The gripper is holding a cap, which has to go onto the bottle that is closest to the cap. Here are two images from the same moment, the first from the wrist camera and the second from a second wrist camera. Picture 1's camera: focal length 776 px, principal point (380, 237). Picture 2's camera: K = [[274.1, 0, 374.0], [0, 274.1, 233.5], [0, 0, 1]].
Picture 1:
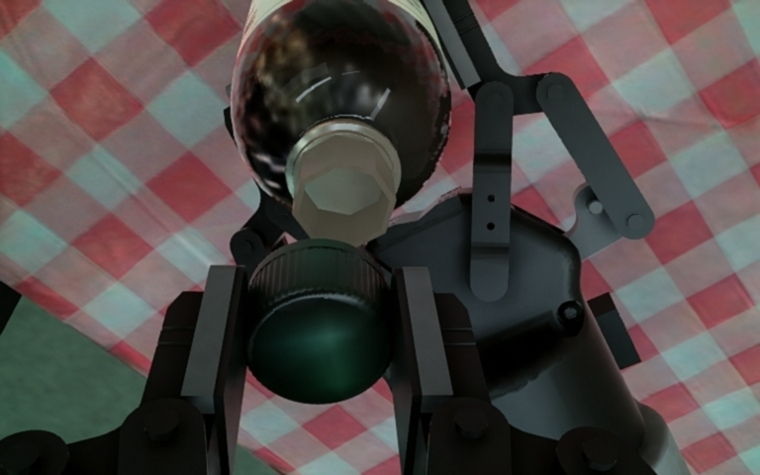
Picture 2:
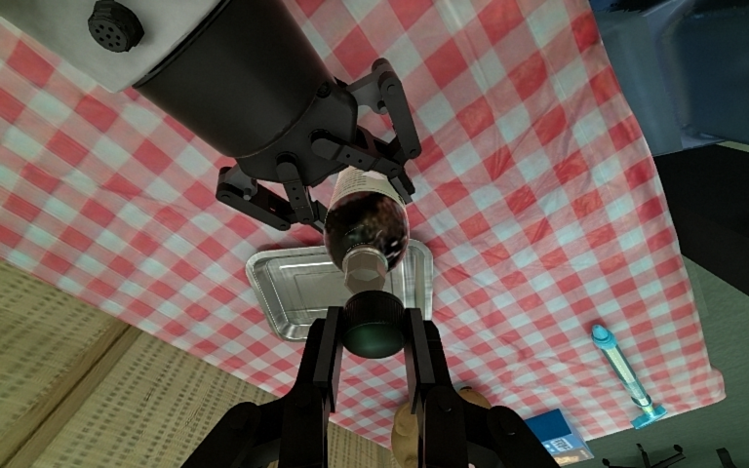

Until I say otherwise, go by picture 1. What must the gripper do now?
Tilt the cap's rear end 3.3° farther from the camera, pivoting on its leading end. Shift the cap 5.4 mm right and 6.0 mm closer to the camera. Then push it straight on.
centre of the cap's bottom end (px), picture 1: (319, 298)
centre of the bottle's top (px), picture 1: (344, 207)
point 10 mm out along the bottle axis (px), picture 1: (344, 231)
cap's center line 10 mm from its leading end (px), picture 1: (318, 327)
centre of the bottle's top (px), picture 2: (364, 282)
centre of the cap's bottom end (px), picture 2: (374, 310)
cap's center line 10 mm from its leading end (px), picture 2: (374, 328)
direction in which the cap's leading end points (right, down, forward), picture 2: [0.01, -0.58, 0.81]
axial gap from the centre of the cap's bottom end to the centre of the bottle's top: 26.5 mm
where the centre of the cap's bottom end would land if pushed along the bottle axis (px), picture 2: (374, 275)
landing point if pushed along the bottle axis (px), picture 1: (321, 228)
